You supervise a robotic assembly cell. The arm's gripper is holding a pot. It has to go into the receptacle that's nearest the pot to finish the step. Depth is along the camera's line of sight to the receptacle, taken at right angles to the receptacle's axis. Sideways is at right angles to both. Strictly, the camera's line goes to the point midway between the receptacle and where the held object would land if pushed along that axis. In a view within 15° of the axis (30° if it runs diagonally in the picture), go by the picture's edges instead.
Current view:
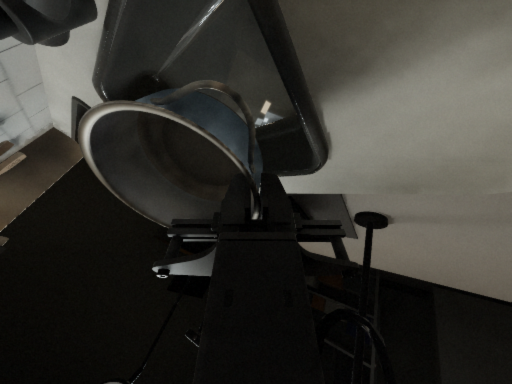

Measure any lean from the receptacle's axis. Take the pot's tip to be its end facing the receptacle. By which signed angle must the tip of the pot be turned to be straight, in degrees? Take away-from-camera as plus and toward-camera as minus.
-18.7°

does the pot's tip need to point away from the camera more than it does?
no

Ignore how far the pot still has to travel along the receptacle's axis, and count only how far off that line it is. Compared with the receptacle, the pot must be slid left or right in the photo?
Left

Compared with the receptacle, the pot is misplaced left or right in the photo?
Right

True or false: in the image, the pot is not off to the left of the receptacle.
True

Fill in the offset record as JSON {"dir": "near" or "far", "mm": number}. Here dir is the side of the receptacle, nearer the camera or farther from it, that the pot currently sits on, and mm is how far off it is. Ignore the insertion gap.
{"dir": "near", "mm": 26.0}
